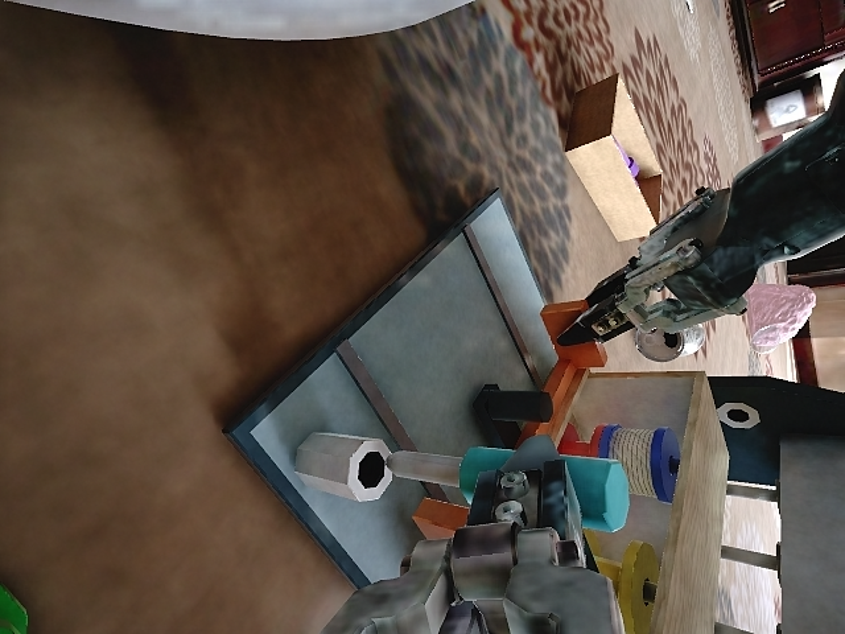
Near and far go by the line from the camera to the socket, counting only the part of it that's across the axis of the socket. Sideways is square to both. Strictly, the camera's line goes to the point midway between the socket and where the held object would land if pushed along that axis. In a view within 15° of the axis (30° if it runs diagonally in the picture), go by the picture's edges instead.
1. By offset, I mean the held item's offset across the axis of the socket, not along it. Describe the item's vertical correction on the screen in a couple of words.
Move it down

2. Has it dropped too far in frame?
No

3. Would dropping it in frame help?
Yes

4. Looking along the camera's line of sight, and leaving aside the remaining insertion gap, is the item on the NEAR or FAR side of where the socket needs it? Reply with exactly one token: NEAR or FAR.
FAR
